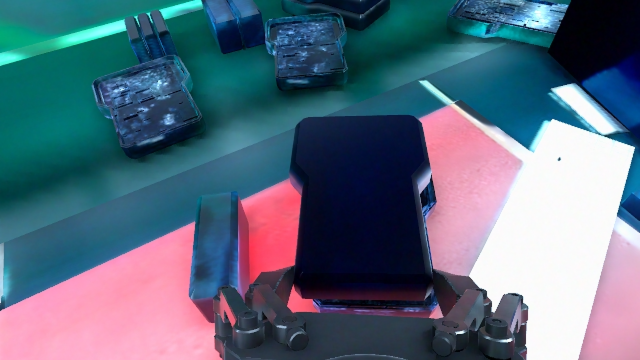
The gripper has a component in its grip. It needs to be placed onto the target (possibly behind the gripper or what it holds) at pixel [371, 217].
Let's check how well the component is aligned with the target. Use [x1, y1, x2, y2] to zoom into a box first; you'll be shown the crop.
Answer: [150, 0, 510, 360]
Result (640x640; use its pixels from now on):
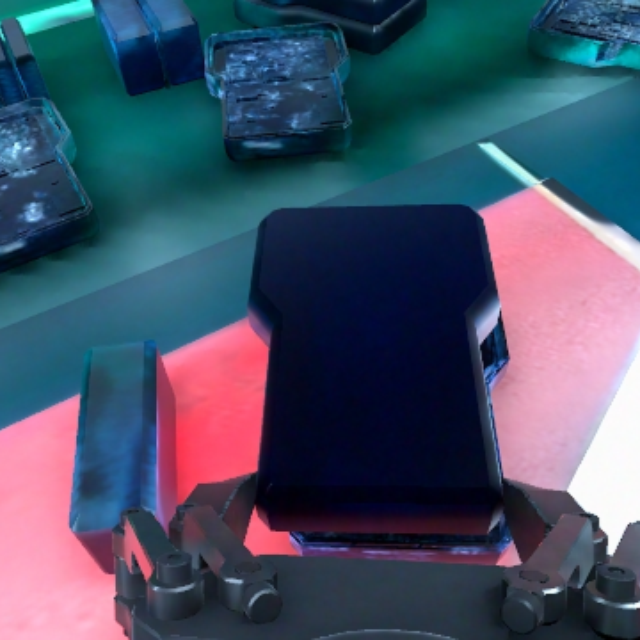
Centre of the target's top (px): [393, 385]
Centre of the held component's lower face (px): [372, 360]
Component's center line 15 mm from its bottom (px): [372, 336]
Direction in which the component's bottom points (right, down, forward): [0.07, 0.65, 0.76]
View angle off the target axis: 35 degrees
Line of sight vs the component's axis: 37 degrees
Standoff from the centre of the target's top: 28.5 mm
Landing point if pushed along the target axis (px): [370, 399]

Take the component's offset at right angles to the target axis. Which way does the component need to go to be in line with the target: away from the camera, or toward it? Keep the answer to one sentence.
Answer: It needs to go away from the camera.

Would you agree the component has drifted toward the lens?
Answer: Yes

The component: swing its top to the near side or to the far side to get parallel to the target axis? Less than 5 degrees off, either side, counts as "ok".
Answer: ok

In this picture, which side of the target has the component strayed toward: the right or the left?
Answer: It has strayed toward the left.

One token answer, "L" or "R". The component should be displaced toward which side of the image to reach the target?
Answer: R
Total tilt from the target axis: 1 degree
